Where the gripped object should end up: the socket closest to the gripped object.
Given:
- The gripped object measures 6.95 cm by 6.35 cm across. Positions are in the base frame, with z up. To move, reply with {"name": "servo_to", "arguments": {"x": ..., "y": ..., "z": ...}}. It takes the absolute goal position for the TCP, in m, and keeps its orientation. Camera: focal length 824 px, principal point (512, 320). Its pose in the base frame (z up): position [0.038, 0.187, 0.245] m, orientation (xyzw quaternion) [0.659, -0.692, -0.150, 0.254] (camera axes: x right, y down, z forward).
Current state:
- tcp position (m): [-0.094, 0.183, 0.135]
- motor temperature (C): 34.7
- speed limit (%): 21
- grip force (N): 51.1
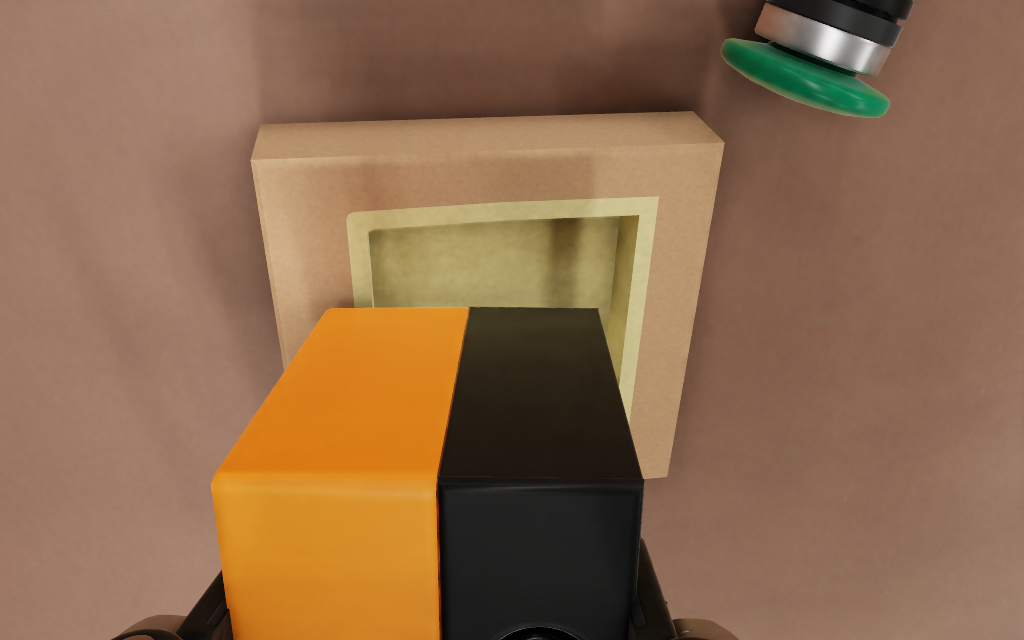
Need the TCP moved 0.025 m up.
{"name": "servo_to", "arguments": {"x": -0.094, "y": 0.183, "z": 0.160}}

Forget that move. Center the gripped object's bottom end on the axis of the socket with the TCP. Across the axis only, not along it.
{"name": "servo_to", "arguments": {"x": -0.081, "y": 0.170, "z": 0.135}}

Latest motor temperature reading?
34.7 C
